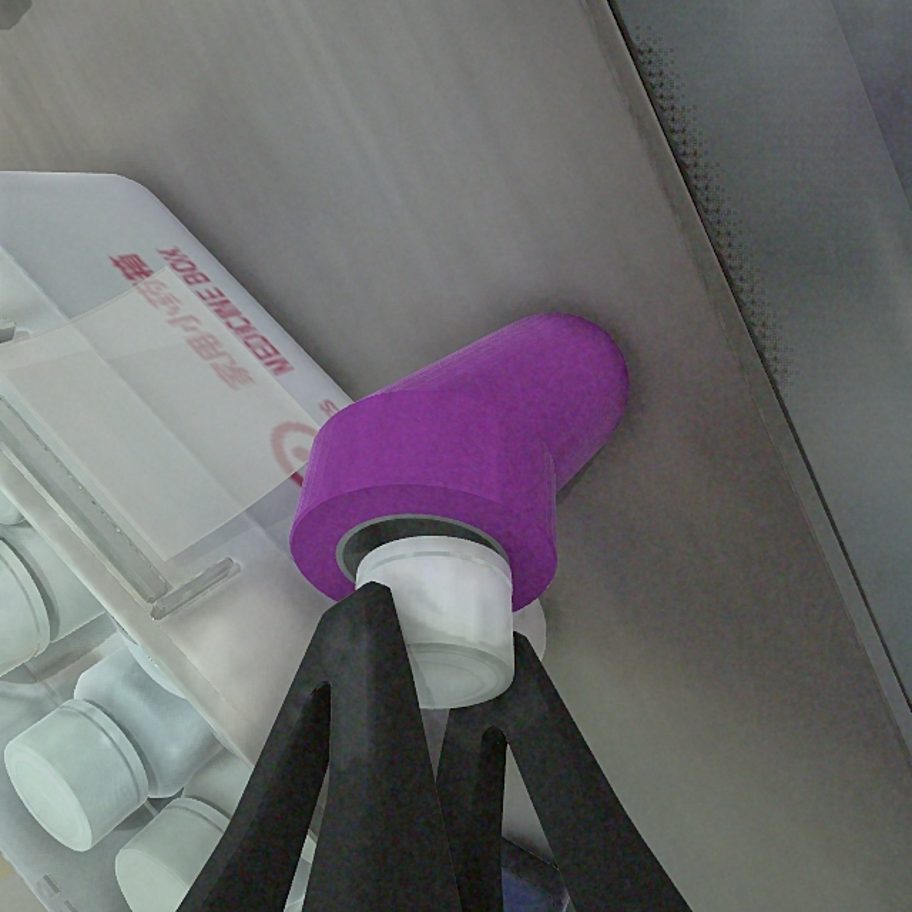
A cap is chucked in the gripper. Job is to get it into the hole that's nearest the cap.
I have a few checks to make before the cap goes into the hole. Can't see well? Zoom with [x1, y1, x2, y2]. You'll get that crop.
[260, 440, 560, 740]
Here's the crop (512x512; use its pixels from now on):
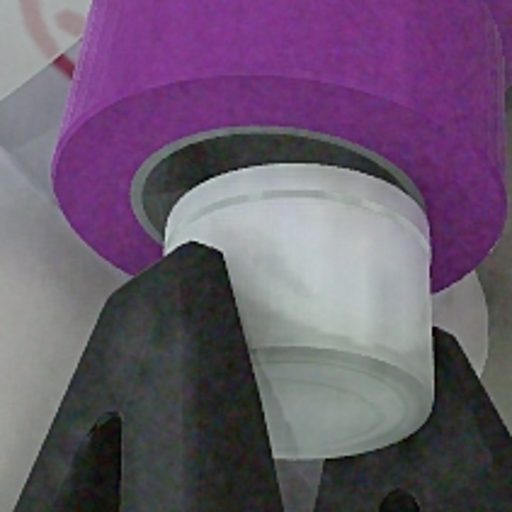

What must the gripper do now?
Tilt the cap's rear end 3.5° left, pivoting on its leading end. Shift the cap 2.2 mm left and 1.9 mm toward the camera. Then guide it straight in.
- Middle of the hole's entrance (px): [278, 212]
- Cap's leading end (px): [298, 236]
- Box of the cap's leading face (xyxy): [166, 163, 429, 298]
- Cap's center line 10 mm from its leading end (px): [295, 329]
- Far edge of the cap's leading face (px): [291, 298]
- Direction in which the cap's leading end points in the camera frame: [0.00, -0.77, 0.64]
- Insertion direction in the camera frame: [0.06, -0.77, 0.64]
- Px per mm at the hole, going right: 10.1
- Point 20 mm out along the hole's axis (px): [257, 406]
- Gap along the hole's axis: 1.4 mm
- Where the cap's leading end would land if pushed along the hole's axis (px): [299, 224]
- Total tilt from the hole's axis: 3.5°
